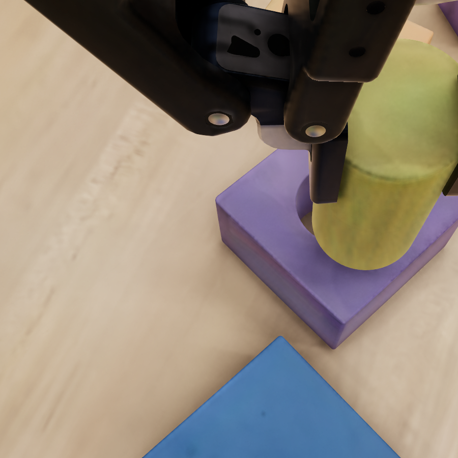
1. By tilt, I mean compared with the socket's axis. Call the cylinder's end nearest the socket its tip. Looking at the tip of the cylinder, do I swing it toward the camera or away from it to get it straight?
Toward
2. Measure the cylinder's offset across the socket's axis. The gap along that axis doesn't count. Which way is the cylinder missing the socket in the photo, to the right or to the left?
It's missing it to the right.
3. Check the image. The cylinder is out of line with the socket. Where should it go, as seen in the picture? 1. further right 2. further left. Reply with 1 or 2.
2
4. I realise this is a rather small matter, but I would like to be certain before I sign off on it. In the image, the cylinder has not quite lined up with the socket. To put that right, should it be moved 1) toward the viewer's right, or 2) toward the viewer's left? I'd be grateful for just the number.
2
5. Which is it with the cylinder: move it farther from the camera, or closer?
Move it farther from the camera, 19.0 mm.
